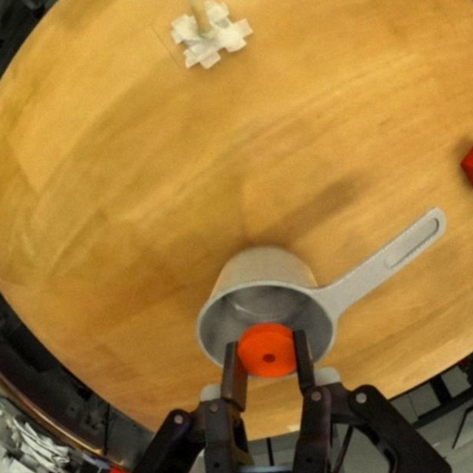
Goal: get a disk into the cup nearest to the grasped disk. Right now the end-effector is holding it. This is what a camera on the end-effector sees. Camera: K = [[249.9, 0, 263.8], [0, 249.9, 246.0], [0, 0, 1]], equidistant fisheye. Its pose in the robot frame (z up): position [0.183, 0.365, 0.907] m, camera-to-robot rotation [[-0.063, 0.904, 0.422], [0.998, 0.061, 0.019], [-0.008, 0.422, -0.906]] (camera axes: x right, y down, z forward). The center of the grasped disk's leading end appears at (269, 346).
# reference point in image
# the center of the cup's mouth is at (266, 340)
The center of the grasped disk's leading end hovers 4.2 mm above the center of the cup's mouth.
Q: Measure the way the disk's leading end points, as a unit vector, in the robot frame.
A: [0.10, 0.04, -0.99]
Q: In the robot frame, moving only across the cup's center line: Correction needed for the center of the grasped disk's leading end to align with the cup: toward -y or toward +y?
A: -y
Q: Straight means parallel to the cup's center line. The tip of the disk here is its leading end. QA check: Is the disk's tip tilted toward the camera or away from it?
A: The tip is tilted 6° away from the camera.
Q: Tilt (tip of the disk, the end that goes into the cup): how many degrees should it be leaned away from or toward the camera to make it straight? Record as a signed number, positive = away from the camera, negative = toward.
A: -6°
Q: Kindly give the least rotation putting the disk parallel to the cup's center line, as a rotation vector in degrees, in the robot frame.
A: [-2, 6, 0]
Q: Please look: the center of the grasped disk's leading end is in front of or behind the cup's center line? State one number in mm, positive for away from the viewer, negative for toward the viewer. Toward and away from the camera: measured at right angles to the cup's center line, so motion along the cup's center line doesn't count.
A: 1.1
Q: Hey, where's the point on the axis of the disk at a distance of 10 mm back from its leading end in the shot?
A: (268, 358)
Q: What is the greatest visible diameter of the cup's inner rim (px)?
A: 133 px
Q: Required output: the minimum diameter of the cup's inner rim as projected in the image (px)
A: 92 px
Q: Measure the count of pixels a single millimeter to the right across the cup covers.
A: 1.7
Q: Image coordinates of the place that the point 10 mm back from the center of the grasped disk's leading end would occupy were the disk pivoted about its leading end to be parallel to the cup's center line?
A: (269, 359)
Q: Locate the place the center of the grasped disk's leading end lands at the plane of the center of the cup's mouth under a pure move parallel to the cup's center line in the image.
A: (268, 341)
